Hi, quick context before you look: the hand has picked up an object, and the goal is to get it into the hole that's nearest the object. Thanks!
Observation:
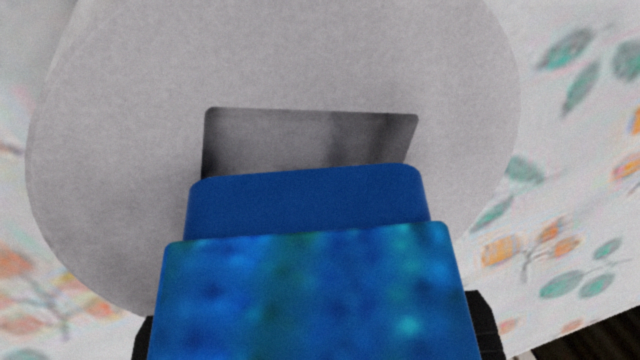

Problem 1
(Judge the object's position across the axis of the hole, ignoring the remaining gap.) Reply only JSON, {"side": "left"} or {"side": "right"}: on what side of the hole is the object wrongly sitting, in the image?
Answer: {"side": "left"}
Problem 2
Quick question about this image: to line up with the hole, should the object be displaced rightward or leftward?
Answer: It should be displaced rightward.
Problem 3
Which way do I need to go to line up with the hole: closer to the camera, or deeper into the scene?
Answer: Closer to the camera.
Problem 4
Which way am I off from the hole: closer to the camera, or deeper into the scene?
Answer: Deeper into the scene.
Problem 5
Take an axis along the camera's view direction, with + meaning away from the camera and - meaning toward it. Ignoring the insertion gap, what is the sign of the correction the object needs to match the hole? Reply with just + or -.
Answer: -
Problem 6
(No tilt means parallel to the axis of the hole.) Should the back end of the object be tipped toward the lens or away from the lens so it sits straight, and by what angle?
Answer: Toward the lens, 10.7°
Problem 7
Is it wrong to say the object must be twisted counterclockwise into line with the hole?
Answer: Yes
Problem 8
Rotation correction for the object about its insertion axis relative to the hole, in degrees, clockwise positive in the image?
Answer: +17.4
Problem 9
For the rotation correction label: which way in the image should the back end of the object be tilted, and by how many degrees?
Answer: Right, 13.9°
